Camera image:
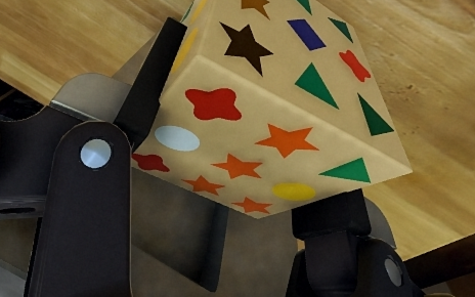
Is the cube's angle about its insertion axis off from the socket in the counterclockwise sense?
Yes.
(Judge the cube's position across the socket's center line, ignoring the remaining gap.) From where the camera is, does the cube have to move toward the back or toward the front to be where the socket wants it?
front
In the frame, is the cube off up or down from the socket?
up
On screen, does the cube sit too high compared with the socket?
Yes
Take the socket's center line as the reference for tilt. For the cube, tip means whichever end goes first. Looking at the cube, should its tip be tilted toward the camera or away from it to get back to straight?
toward
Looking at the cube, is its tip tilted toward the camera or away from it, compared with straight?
away
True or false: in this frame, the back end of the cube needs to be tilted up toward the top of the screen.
True
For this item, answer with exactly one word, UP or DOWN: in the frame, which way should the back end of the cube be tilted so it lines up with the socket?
UP
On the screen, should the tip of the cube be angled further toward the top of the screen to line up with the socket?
No
